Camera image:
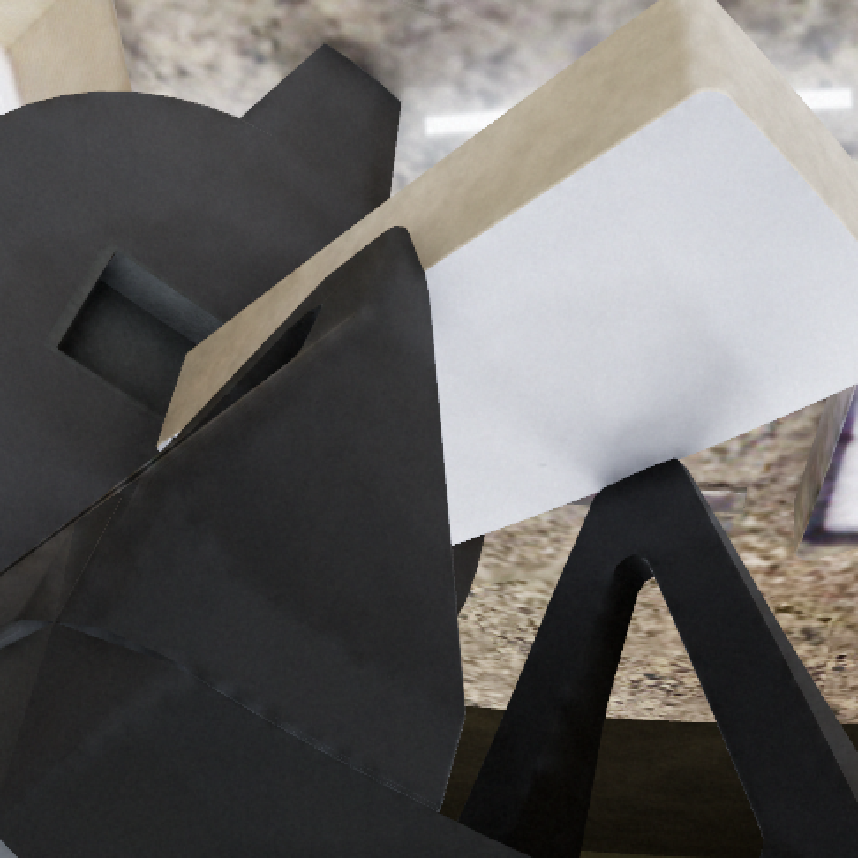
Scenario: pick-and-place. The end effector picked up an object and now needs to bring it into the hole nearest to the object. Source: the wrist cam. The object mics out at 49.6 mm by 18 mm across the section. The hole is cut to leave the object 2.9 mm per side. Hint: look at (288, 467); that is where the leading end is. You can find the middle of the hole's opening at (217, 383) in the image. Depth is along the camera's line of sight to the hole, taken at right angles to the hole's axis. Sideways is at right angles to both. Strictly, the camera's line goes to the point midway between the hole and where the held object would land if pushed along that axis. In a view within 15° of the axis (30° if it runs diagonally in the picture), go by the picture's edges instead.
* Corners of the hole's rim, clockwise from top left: (116, 249), (357, 411), (323, 514), (56, 348)
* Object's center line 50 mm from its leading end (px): (499, 358)
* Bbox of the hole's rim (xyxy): [56, 249, 357, 514]
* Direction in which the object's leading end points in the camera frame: [-0.65, 0.42, 0.63]
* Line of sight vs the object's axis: 39°
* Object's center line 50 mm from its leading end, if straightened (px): (480, 350)
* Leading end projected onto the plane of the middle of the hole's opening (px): (271, 477)

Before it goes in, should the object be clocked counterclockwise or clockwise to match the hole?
clockwise

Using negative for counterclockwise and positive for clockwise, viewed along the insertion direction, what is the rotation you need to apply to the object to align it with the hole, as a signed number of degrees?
+7°

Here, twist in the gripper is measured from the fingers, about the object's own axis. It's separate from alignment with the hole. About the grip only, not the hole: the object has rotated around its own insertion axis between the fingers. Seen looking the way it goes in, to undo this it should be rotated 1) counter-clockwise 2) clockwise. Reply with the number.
2

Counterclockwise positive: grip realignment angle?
-11°

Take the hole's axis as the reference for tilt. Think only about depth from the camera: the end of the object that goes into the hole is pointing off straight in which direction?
Toward the camera

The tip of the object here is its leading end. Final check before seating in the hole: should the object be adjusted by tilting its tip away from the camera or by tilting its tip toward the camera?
It should be adjusted by tilting its tip 3° away from the camera.

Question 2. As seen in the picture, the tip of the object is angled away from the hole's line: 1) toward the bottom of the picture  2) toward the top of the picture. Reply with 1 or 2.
2

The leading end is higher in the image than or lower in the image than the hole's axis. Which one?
Lower

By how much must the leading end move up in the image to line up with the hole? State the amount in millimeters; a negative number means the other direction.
19
